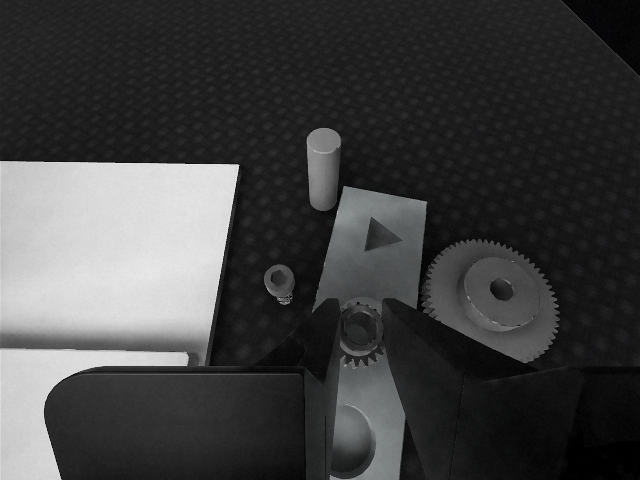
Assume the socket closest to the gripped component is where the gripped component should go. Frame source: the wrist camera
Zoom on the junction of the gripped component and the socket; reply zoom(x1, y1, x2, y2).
zoom(260, 240, 440, 420)
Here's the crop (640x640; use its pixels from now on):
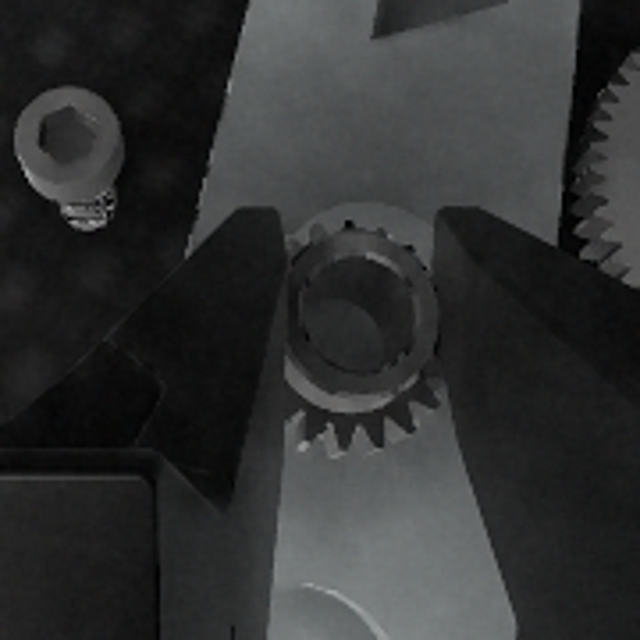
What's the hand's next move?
Shift the gripped component 6.0 mm to the right and 8.5 mm toward the top of the picture. Then push it straight in.
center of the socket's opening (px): (370, 296)
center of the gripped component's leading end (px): (335, 347)
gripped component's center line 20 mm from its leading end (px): (358, 312)
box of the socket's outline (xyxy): [273, 202, 468, 397]
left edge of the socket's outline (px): (273, 296)
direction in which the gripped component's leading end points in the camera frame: [-0.01, 0.44, 0.90]
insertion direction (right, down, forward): [0.00, 0.46, 0.89]
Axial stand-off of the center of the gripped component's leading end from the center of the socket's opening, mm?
Hard to tell from nearly end-on: about 8 to 24 mm. A side view would settle it.
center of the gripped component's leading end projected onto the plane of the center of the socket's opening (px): (325, 368)
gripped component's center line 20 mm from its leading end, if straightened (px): (356, 307)
